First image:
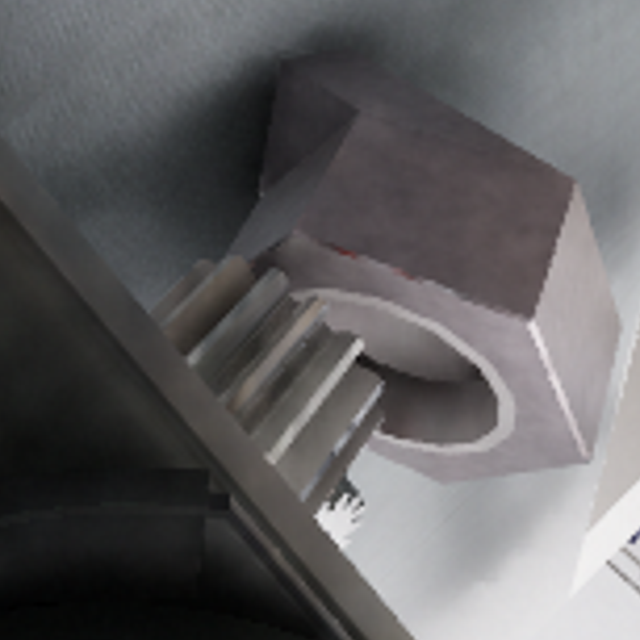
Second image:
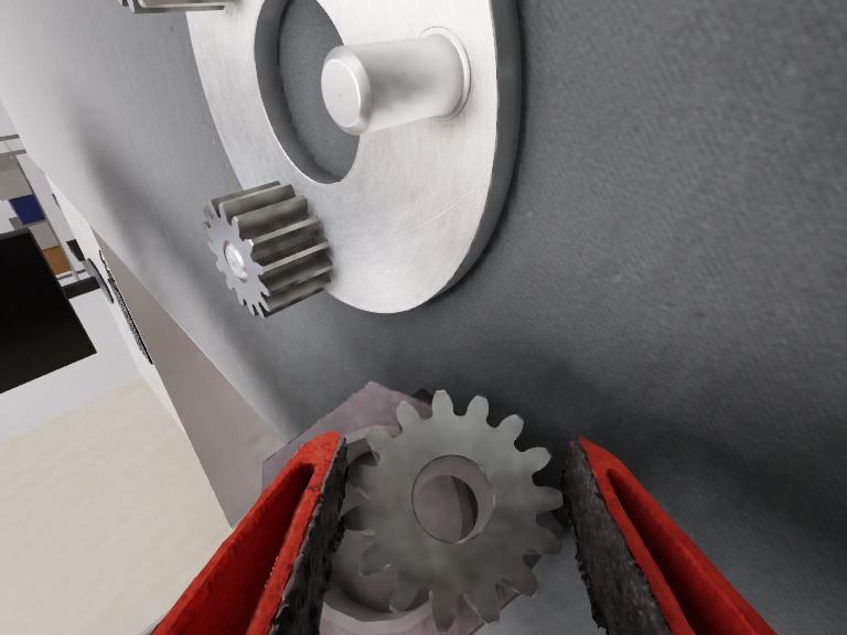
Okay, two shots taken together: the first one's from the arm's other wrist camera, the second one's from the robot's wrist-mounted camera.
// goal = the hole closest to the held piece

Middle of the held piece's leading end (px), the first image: [279, 350]
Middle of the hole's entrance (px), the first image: [378, 377]
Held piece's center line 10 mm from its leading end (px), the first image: [246, 389]
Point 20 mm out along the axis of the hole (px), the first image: [338, 471]
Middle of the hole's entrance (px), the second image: [377, 520]
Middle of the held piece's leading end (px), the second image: [446, 508]
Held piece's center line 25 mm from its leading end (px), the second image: [453, 497]
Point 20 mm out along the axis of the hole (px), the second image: [351, 517]
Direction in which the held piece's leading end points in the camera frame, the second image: [-0.01, 0.45, 0.89]
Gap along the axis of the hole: 7.9 mm
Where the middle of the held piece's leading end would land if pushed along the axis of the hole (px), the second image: [450, 510]
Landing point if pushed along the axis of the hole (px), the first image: [297, 316]

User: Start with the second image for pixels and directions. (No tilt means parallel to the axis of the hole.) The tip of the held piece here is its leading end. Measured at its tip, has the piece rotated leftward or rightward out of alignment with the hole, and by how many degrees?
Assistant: Leftward, 11.6°

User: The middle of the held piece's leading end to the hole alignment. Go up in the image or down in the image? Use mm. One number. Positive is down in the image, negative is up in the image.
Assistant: 2.2

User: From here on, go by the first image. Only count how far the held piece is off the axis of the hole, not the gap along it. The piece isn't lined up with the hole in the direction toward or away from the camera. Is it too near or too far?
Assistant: Too near

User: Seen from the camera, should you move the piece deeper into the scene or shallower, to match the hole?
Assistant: Deeper

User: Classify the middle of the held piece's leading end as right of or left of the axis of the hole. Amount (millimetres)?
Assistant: Left, 18.0 mm

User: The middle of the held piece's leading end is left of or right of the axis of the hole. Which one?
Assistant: Left
